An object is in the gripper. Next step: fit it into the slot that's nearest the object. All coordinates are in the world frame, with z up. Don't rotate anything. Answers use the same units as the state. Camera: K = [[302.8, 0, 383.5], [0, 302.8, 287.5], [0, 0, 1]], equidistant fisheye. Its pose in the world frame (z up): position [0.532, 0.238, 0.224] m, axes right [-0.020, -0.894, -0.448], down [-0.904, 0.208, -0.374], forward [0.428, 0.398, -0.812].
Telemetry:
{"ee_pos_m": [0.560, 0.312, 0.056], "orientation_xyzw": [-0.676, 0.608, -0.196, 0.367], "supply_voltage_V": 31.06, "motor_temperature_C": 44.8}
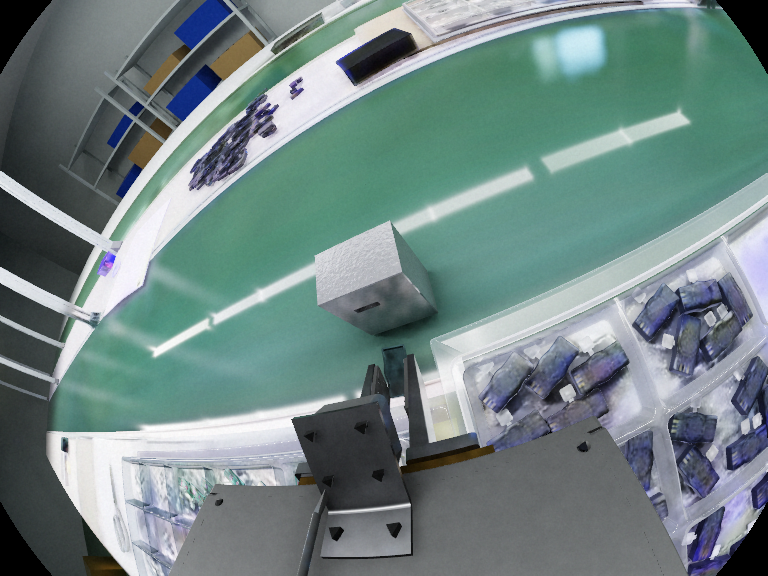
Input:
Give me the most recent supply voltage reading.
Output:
31.06 V

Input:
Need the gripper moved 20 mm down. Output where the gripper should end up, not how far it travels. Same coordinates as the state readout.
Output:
[0.560, 0.312, 0.036]
